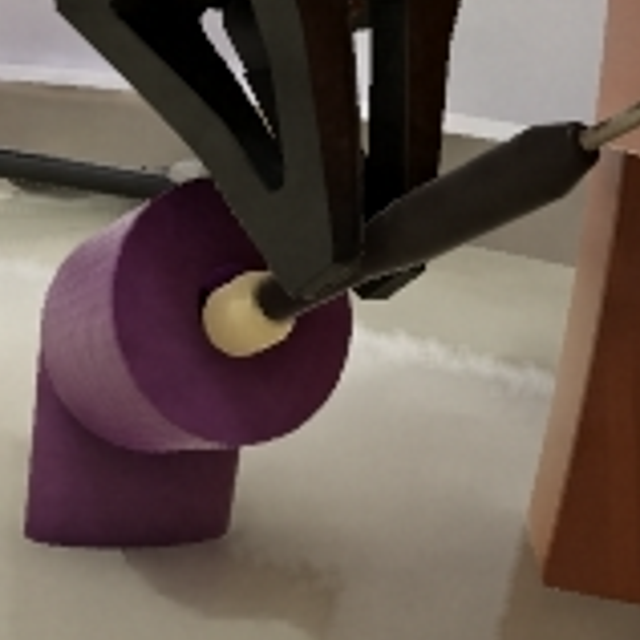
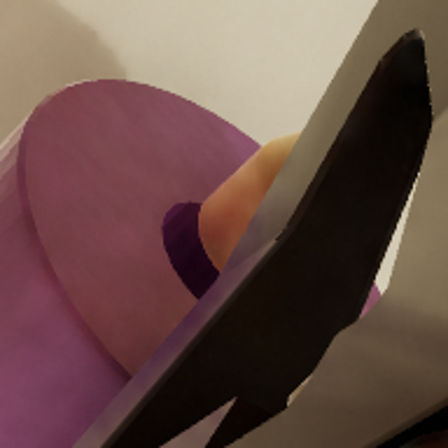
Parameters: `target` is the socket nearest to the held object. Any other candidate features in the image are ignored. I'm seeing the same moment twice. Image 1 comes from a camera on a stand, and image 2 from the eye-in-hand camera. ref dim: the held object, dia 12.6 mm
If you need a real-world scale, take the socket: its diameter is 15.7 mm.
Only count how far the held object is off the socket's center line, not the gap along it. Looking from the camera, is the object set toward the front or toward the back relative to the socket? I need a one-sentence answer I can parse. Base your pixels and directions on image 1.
It is set toward the front.
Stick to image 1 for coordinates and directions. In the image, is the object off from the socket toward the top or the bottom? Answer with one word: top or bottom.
bottom
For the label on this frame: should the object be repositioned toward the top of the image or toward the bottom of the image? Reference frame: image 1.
Top
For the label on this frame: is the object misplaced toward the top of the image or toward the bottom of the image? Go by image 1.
Bottom
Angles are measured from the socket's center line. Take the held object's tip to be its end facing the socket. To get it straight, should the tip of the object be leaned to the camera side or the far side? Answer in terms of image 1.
Lean it 3.6° to the far side.
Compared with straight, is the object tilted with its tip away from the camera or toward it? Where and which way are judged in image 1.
It's tilted with its tip toward the camera.
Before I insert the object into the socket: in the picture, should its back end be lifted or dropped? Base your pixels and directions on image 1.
Dropped
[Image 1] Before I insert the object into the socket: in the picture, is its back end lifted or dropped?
Lifted
